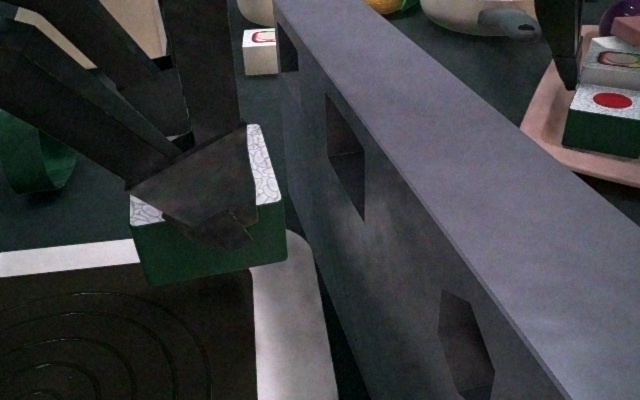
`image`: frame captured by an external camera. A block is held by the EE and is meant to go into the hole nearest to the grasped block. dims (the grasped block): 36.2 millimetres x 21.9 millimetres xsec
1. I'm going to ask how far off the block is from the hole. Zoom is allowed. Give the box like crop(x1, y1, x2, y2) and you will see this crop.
crop(90, 0, 470, 380)
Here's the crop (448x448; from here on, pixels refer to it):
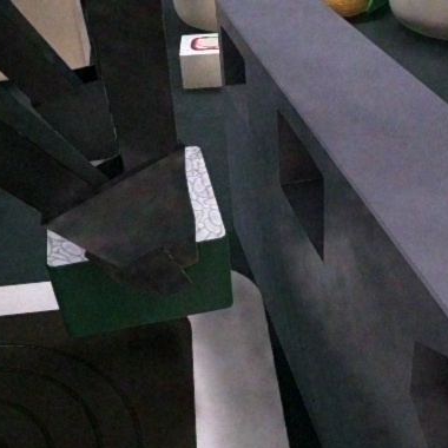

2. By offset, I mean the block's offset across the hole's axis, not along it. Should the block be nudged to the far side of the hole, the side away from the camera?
No

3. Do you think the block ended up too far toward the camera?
No

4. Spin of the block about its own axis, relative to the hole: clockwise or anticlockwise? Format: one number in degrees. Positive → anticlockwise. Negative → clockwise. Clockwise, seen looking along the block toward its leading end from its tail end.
-7

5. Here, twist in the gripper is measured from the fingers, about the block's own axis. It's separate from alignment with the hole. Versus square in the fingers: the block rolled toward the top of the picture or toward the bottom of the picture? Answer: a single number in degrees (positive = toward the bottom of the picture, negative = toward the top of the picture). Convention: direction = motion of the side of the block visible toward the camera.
9

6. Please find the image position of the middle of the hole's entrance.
[299, 181]

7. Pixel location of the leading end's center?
[217, 222]

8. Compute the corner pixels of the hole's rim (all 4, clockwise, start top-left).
[277, 106], [323, 174], [323, 265], [280, 186]

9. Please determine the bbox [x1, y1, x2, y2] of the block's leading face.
[200, 144, 234, 308]

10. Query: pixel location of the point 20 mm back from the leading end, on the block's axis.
[131, 237]

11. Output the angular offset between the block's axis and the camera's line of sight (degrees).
85

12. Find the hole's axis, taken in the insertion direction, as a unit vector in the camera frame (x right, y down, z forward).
[0.97, -0.17, 0.19]

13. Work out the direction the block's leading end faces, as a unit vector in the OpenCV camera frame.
[0.97, -0.17, 0.17]

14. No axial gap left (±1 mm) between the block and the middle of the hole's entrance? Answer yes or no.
no

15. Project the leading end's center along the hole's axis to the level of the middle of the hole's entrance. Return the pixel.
[301, 208]

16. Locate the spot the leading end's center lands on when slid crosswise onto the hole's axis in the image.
[213, 195]
